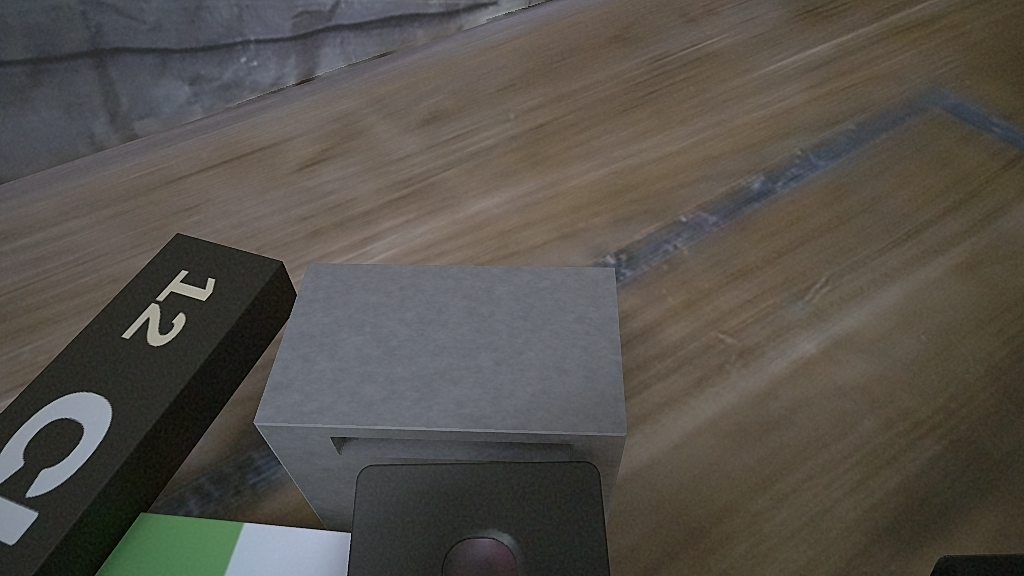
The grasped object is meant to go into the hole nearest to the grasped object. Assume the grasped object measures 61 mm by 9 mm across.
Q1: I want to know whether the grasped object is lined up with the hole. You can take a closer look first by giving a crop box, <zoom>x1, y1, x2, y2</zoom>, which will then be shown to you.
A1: <zoom>240, 36, 780, 576</zoom>
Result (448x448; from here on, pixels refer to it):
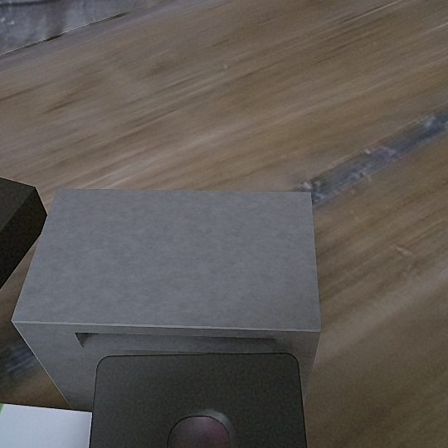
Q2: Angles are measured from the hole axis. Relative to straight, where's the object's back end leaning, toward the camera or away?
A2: It's leaning away from the camera.
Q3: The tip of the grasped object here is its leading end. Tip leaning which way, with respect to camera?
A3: Toward the camera.
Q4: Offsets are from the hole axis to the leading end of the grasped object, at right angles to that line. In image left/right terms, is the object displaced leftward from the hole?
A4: No
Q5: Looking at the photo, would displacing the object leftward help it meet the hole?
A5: Yes
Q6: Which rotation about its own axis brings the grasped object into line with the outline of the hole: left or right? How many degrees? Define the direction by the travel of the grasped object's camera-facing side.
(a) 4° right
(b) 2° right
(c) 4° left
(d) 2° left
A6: c
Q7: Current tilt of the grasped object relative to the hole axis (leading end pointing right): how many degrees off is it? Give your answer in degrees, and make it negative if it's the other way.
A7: -5
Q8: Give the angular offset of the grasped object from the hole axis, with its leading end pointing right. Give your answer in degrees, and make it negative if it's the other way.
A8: -5
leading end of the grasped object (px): (198, 357)
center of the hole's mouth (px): (176, 343)
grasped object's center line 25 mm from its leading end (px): (199, 444)
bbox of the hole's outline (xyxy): [74, 332, 277, 354]
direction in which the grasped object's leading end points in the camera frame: [-0.03, -0.85, 0.52]
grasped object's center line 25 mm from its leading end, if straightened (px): (191, 441)
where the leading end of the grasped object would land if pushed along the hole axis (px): (199, 344)
